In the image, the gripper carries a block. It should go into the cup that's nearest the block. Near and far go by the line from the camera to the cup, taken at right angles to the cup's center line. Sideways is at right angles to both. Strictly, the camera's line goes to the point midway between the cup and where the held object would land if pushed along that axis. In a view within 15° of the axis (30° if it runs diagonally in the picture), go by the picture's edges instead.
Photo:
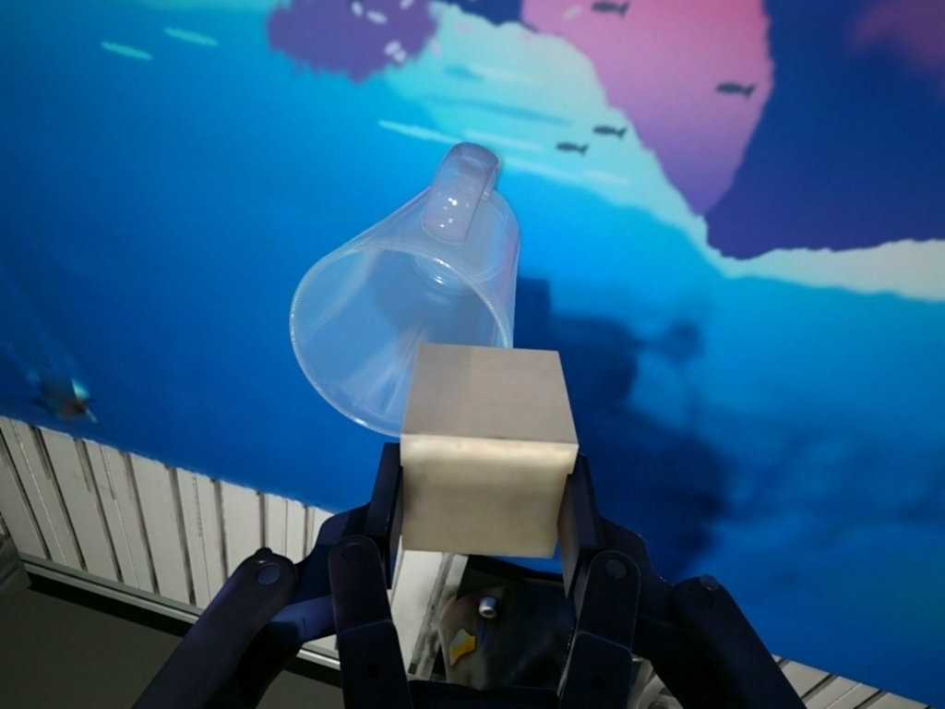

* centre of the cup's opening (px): (396, 353)
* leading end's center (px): (483, 401)
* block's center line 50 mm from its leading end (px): (483, 503)
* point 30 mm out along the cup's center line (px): (370, 399)
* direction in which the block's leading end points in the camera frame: [0.02, -0.55, 0.84]
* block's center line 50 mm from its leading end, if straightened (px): (455, 501)
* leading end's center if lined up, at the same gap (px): (389, 365)
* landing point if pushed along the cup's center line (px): (487, 387)
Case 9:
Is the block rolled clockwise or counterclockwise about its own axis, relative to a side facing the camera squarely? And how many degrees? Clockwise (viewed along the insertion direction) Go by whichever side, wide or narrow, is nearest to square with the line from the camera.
clockwise, 4°
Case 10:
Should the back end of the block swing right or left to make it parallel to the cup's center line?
left
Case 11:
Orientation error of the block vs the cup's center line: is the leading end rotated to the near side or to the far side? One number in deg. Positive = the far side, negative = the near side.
4
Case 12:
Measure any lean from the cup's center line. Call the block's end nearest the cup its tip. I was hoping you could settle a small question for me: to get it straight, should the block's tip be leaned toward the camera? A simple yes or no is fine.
Yes
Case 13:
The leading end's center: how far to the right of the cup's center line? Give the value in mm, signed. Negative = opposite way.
38
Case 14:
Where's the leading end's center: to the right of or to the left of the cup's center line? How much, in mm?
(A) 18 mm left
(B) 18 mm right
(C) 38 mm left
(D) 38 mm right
D
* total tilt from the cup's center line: 10°
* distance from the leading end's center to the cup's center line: 38 mm
